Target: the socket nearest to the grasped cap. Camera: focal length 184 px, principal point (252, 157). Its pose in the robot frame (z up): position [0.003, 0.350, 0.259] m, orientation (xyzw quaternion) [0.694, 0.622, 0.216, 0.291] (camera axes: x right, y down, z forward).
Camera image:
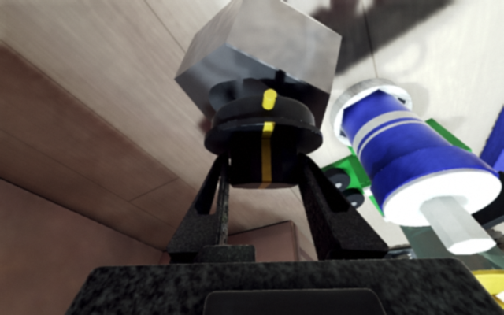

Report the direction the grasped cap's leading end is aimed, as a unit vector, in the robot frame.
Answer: [-0.55, 0.02, -0.84]
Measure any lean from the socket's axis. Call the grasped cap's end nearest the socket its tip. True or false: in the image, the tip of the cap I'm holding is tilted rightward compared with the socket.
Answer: False
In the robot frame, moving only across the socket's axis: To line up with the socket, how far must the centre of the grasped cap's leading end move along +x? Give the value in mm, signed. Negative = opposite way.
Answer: 19
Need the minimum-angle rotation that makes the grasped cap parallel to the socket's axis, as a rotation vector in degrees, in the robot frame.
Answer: [13, -3, -9]
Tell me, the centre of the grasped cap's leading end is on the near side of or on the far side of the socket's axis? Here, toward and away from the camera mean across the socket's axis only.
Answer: Near side
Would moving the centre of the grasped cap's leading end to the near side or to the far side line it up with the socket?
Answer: Far side
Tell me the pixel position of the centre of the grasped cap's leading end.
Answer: (262, 121)
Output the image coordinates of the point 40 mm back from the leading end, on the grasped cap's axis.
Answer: (263, 177)
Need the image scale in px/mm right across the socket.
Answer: 1.1
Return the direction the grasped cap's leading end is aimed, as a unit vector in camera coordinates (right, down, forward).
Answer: [0.00, -0.97, 0.25]
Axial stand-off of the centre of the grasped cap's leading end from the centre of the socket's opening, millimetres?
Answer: 19 mm
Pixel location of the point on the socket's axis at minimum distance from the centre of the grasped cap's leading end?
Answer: (245, 132)
